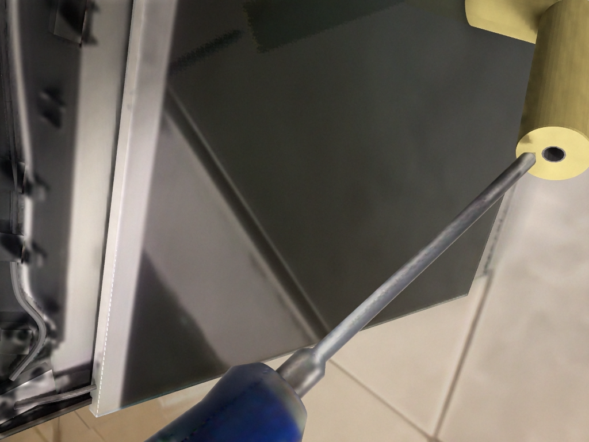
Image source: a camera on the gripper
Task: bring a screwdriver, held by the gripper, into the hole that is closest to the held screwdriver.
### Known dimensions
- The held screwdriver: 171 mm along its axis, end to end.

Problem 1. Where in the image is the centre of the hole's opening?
[553, 154]
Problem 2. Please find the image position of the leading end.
[535, 152]
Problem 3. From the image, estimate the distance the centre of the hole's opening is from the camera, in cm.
17.8 cm
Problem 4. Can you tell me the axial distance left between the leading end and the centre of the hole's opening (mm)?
2.3 mm
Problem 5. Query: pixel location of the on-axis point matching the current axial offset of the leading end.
[552, 160]
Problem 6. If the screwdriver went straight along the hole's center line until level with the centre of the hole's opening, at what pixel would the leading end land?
[536, 145]
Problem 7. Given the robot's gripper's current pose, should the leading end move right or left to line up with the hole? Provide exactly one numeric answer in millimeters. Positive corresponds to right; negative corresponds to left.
4.2
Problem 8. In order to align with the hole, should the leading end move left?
no
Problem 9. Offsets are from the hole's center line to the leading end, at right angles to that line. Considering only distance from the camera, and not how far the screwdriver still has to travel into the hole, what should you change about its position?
Move it farther from the camera
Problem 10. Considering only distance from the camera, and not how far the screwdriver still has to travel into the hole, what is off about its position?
It is too close to the camera
